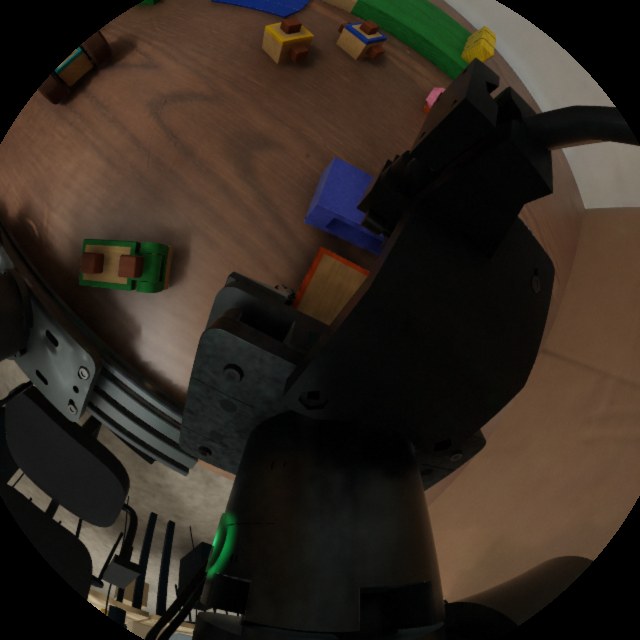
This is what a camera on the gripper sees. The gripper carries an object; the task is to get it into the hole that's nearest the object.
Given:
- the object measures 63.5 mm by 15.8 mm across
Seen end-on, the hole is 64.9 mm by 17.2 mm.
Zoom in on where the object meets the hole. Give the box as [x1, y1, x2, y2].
[280, 160, 460, 340]
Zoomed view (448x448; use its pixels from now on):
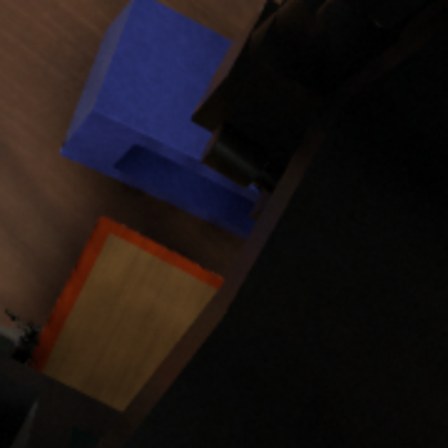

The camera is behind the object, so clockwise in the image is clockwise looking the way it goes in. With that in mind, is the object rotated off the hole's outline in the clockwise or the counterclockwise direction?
It's rotated off in the counterclockwise direction.

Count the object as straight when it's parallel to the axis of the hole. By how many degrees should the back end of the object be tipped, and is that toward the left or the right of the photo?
9°, toward the right.
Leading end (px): (200, 275)
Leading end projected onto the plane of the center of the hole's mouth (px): (217, 205)
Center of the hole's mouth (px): (224, 203)
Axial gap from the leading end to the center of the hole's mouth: 22.5 mm
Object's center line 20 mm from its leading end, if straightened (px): (182, 343)
